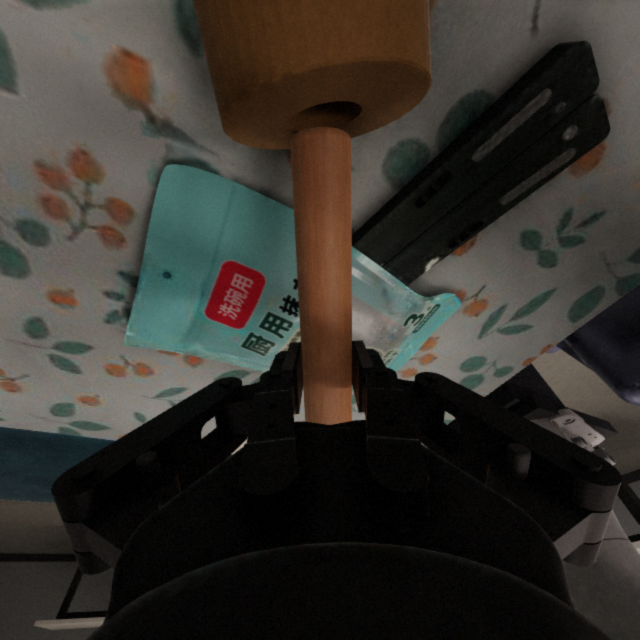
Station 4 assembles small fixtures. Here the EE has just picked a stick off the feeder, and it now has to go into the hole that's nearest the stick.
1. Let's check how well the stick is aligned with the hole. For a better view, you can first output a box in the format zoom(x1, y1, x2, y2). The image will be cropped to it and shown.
zoom(170, 90, 480, 400)
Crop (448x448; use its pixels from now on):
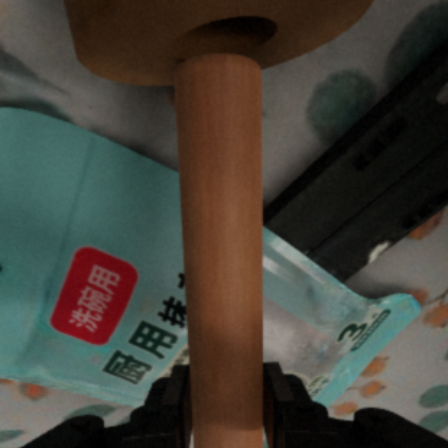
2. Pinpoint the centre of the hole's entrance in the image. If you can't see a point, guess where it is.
(223, 40)
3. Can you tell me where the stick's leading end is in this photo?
(217, 65)
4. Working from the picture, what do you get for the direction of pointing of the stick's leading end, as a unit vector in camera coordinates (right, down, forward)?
[-0.03, -0.95, -0.30]
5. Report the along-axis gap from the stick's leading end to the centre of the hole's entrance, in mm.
2.9 mm
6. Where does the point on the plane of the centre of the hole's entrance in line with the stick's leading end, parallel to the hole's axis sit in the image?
(215, 54)
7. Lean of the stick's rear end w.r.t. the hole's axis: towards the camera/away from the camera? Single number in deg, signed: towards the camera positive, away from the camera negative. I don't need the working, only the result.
1.1
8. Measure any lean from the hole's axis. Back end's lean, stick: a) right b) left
b
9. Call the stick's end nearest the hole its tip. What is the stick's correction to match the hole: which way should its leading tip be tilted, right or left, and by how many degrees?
Left, 7.5 degrees
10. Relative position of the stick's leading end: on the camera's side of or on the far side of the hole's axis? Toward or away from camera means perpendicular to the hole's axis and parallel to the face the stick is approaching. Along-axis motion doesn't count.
Far side
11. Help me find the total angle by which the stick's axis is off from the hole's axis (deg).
7.6°
